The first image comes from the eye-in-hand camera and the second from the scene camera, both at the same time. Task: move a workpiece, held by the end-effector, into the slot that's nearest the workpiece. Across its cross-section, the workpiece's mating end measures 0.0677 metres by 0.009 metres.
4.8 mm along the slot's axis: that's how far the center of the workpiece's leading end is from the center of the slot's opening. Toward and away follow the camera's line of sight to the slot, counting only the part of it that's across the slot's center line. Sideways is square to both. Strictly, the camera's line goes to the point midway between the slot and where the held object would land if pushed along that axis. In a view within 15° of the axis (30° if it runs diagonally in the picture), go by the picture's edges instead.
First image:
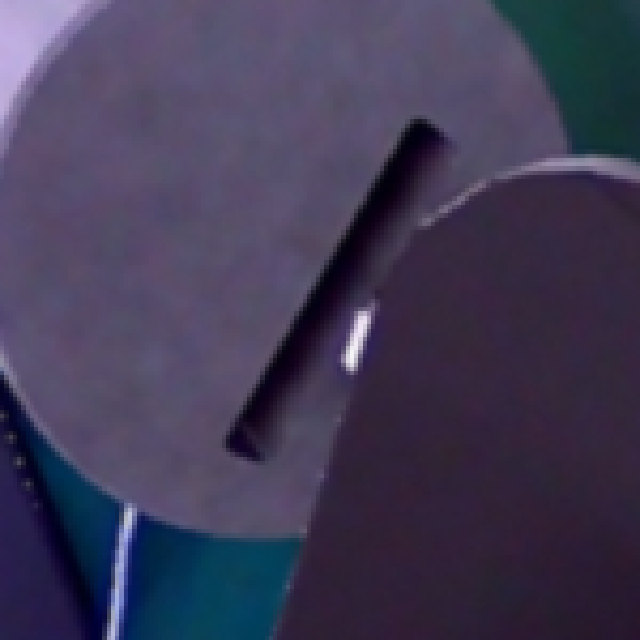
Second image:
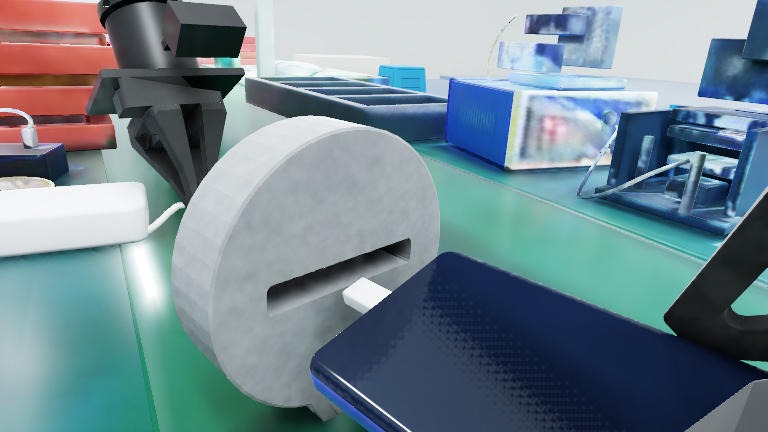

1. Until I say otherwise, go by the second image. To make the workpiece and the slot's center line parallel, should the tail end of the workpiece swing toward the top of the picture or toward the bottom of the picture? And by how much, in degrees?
down, 0.7°

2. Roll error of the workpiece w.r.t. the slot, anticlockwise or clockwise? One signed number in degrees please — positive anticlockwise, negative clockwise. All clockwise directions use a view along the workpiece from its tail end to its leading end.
15.2

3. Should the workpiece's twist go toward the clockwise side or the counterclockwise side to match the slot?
clockwise

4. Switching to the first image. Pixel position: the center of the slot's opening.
[335, 307]

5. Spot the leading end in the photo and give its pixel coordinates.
[362, 337]

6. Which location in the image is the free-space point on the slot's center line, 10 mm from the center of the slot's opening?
[359, 336]

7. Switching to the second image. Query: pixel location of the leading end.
[353, 289]

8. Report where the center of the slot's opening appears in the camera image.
[347, 272]

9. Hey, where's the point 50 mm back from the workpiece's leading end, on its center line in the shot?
[462, 348]

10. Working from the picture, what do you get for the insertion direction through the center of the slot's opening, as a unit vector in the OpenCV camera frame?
[-0.70, -0.27, 0.66]

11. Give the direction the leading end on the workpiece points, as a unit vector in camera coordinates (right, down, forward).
[-0.71, -0.26, 0.66]

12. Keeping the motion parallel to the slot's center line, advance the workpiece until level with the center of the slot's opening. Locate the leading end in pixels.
[344, 284]

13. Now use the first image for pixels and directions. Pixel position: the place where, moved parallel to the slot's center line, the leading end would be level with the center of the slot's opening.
[351, 324]
